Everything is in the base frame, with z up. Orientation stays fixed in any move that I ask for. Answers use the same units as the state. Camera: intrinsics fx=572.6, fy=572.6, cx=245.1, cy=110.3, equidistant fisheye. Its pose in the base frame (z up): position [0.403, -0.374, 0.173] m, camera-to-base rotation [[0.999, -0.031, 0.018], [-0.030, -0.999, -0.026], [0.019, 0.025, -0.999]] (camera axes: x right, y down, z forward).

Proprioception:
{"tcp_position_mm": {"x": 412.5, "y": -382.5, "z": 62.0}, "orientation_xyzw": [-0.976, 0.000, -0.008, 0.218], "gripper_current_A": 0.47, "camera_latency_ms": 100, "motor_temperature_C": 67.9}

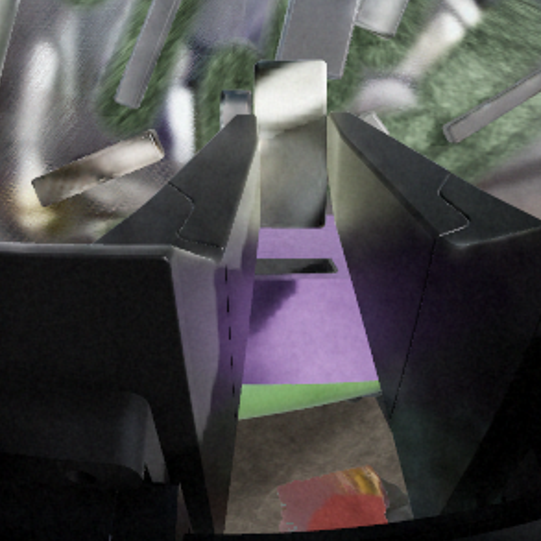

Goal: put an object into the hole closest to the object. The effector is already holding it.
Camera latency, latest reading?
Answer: 100 ms
